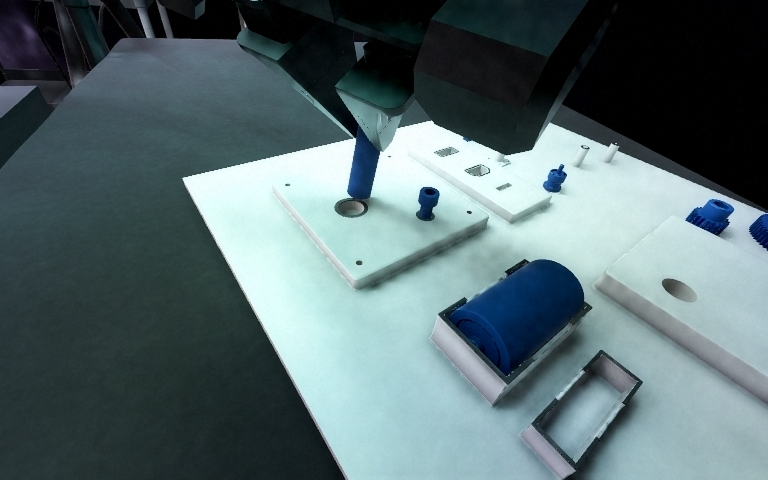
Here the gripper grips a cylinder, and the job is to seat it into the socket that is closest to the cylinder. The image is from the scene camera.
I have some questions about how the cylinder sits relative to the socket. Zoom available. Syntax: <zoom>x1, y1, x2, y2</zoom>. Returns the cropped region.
<zoom>320, 140, 420, 240</zoom>
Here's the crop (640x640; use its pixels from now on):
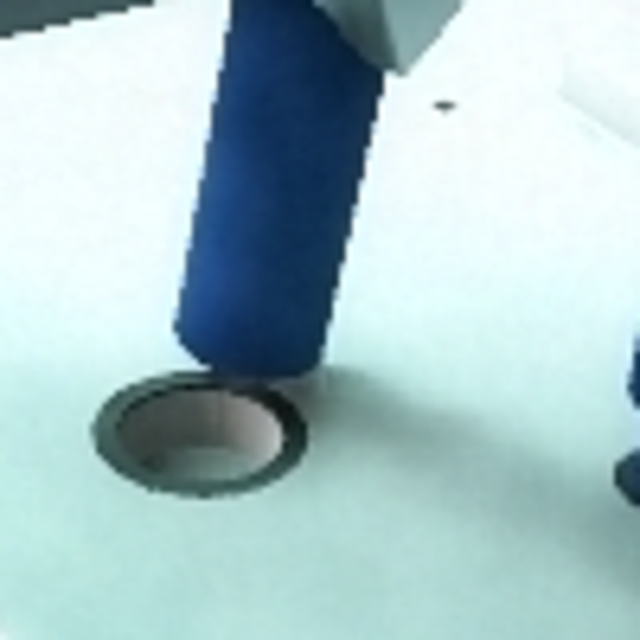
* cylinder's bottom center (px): (247,342)
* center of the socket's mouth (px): (200,431)
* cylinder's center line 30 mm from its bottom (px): (301,80)
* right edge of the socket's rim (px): (284,435)
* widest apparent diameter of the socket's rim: 167 px
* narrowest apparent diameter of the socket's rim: 97 px
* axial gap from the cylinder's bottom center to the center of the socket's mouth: 5 mm
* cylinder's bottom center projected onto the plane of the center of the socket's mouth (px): (246,379)
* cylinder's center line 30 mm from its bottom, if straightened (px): (258,81)
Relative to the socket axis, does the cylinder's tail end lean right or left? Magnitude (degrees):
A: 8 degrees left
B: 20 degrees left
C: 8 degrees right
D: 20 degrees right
C
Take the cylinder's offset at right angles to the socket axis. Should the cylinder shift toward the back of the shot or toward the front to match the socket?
Toward the front
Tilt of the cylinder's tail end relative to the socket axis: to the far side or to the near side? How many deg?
far side, 2 degrees
